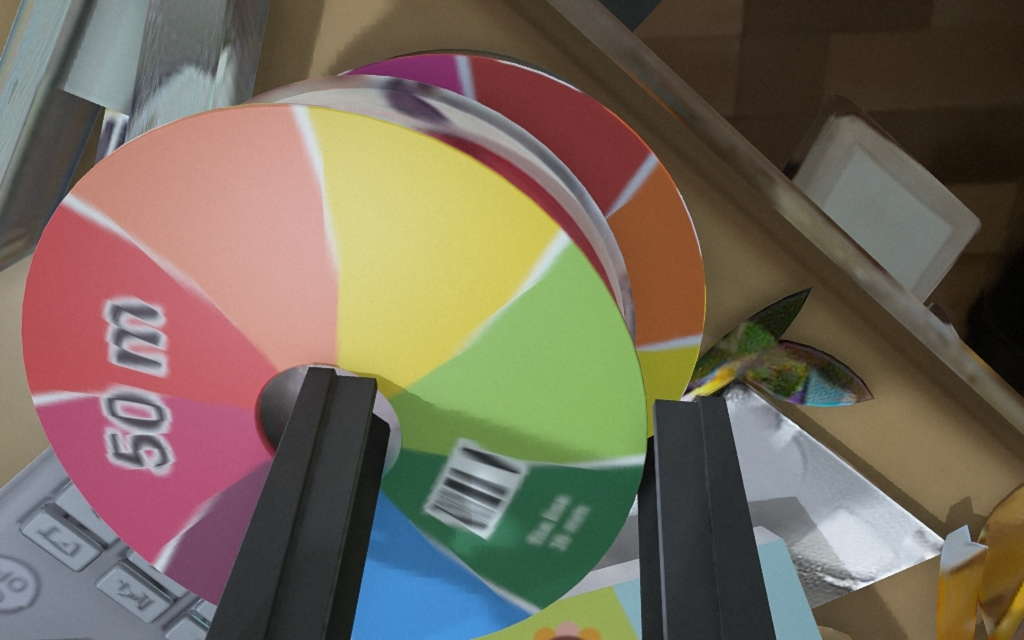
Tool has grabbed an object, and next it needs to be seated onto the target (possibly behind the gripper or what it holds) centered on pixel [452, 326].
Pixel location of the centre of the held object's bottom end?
(384, 335)

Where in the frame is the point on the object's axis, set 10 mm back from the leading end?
(372, 355)

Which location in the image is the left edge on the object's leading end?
(144, 264)

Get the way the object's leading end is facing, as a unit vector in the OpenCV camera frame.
[0.10, -0.43, 0.90]

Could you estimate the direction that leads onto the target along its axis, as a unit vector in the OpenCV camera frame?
[-0.02, -0.39, 0.92]

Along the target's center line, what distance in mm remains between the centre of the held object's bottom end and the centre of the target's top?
9.7 mm

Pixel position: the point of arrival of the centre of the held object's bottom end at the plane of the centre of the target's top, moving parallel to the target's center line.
(390, 319)

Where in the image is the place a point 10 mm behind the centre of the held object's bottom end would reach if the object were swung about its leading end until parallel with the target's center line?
(378, 353)

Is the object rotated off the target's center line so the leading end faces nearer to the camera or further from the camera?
Nearer

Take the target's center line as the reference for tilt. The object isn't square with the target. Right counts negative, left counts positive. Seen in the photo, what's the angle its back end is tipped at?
6°
